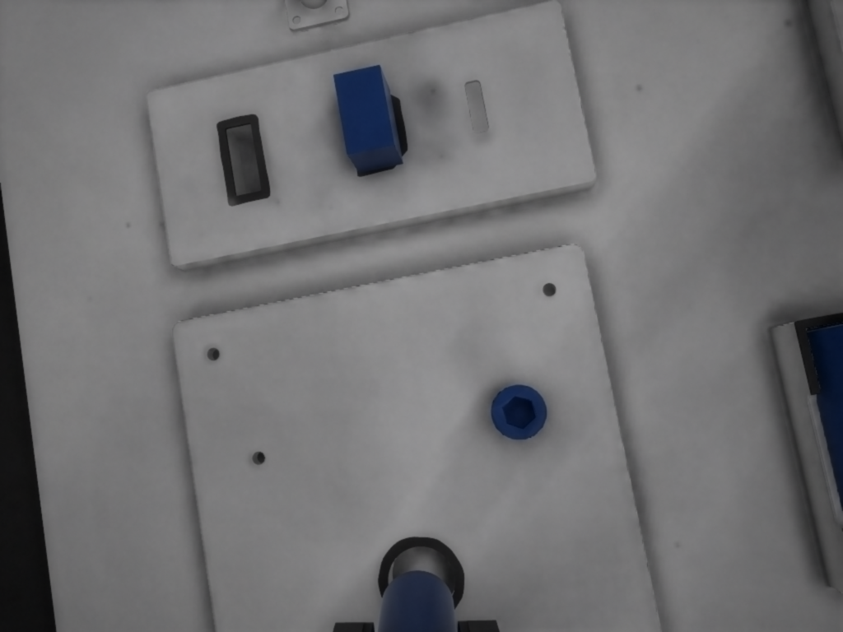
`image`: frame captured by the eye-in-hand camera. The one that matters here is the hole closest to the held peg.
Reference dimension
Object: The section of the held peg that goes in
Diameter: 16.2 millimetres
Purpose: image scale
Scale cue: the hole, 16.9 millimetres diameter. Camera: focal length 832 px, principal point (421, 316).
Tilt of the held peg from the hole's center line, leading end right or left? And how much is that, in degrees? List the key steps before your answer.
Leading end at (417, 606)
10 mm back along its center line: (417, 622)
If it were straight, that would be at (412, 617)
The difference has a component of 5.2 px right
At about 4.7 px/mm, that's 5.2 / 4.7 = 1.1 mm
Its rear end leans asin(1.1 / 10) = 6° that way, so its leading end points left
So: 6 degrees left
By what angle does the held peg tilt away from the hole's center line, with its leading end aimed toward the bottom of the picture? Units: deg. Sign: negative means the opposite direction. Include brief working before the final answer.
Leading end at (417, 606)
10 mm back along its center line: (417, 622)
If it were straight, that would be at (412, 617)
The difference has a component of 4.8 px toward the bottom of the picture
At about 4.88 px/mm, that's 4.8 / 4.88 = 1.0 mm
Its rear end leans asin(1.0 / 10) = 6° that way, so its leading end points toward the top of the picture
So: -6
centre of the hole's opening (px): (421, 581)
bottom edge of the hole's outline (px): (421, 616)
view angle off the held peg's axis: 19 degrees
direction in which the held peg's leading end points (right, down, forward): [0.00, 0.00, 1.00]
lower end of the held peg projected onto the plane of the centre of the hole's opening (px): (428, 581)
